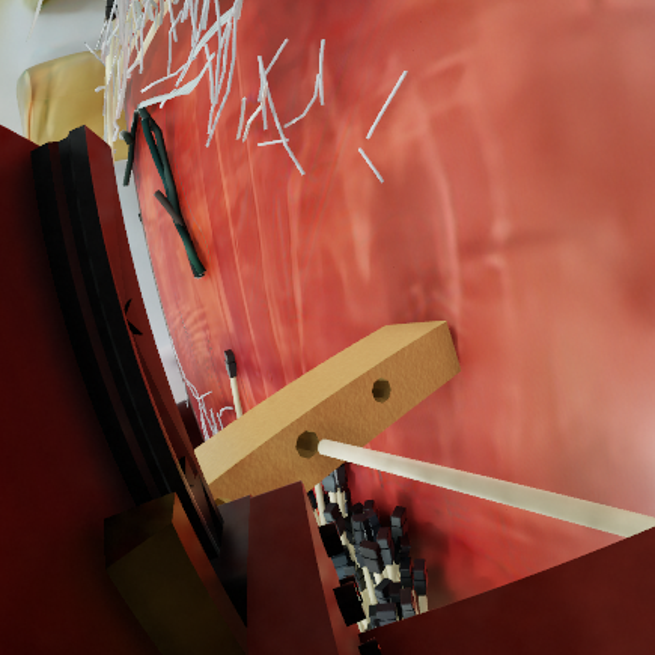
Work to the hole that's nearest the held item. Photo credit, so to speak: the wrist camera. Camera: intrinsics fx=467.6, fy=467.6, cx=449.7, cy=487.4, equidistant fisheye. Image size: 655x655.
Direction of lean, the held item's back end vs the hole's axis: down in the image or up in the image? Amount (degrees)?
Down, 1°
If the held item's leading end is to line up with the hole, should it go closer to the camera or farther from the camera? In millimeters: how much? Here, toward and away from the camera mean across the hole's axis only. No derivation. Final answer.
Closer, 1.5 mm
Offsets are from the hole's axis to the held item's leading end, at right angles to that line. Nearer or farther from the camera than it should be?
farther
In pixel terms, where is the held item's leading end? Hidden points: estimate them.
x=324, y=446
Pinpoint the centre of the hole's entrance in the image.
x=307, y=444
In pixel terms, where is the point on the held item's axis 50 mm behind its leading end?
x=443, y=476
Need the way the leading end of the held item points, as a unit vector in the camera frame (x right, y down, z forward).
[-0.75, -0.20, 0.63]
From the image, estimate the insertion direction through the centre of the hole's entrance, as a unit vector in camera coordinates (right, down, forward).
[-0.76, -0.18, 0.63]
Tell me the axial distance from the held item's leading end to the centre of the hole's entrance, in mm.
7.4 mm
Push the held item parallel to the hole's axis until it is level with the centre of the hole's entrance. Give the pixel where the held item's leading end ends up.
x=311, y=444
